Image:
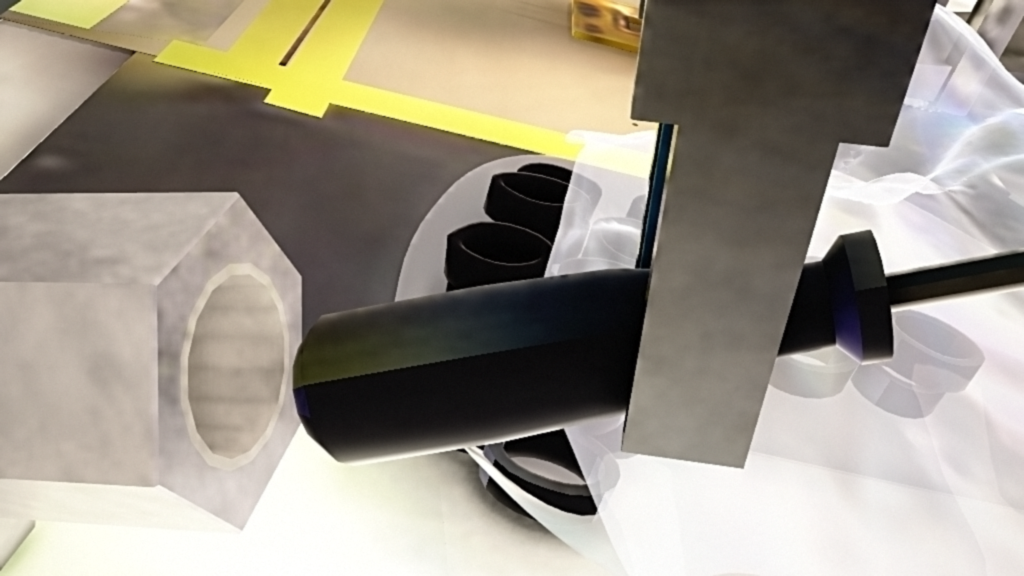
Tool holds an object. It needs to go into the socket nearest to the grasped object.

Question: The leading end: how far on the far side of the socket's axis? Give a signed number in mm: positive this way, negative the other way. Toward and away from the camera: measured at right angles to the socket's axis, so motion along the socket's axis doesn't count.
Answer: 2.8

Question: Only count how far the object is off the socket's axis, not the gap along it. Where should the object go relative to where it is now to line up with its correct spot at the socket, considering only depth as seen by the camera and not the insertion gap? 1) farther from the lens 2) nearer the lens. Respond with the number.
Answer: 2

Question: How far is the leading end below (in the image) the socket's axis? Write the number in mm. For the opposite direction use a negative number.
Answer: 4.0

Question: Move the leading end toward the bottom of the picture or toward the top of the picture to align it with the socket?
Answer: Up

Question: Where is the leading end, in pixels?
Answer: (323, 390)

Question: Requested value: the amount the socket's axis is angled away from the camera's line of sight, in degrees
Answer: 63

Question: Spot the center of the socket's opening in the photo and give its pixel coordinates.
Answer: (241, 364)

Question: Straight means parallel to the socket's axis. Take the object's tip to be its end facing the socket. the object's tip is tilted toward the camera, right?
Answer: no

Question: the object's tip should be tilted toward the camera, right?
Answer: yes

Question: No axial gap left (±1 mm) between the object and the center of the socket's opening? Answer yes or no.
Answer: No

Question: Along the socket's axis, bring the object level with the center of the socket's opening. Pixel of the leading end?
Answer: (247, 388)

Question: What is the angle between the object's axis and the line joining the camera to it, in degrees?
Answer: 61

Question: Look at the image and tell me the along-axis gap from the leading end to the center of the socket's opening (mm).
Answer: 13.9

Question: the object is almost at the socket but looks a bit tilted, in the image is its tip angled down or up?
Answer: its tip is angled down.

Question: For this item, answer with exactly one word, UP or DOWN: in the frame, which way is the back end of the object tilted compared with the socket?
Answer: UP

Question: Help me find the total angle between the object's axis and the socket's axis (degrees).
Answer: 13
